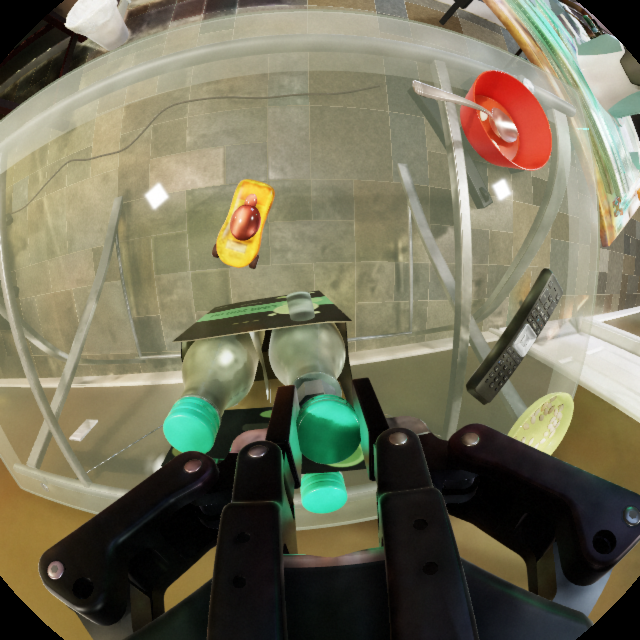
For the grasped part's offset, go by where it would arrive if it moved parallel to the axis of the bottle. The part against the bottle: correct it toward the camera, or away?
toward the camera
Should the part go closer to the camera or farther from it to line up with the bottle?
Closer
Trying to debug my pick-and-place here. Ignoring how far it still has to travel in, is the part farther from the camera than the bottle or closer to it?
Farther
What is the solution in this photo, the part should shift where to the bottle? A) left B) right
A
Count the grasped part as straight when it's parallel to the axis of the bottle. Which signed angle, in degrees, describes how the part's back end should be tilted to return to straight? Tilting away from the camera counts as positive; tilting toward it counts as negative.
+21°
